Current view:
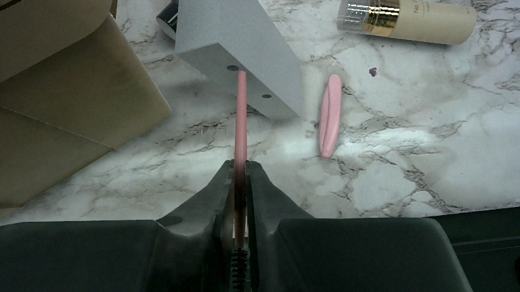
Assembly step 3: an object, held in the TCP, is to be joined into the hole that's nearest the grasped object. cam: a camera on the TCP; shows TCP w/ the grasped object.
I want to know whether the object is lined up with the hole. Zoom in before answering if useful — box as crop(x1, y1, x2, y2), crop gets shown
crop(210, 30, 310, 130)
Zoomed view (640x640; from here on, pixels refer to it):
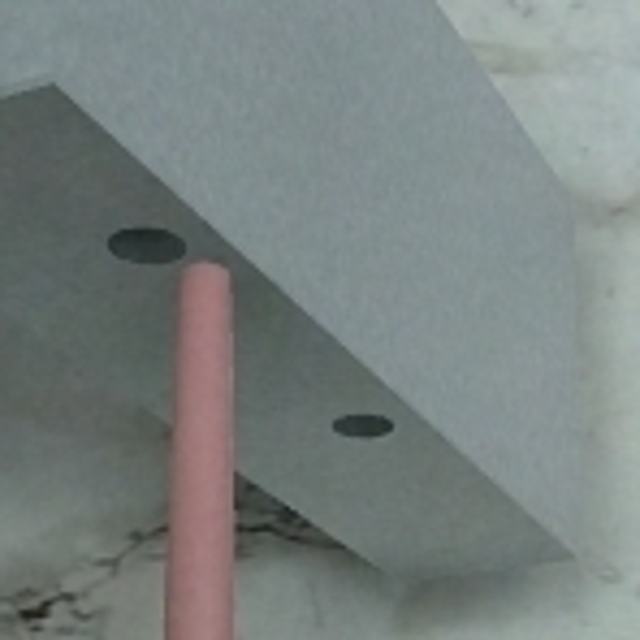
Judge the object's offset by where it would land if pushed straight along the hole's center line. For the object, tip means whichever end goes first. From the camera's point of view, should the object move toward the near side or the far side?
Toward the far side.
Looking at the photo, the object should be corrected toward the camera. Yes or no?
No
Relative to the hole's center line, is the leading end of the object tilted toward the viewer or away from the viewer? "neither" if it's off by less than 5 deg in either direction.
neither
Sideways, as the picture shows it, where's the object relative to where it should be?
Too far right
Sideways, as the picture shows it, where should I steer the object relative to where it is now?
Further left
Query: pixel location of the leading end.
(204, 270)
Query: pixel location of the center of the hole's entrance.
(147, 246)
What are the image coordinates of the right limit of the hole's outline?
(187, 248)
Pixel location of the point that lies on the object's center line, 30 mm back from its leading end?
(199, 590)
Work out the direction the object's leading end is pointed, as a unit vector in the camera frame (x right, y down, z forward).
[0.00, -0.97, 0.22]
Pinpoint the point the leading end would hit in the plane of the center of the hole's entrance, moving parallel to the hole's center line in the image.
(205, 238)
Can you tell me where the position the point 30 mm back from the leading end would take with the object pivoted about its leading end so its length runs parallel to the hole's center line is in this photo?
(194, 592)
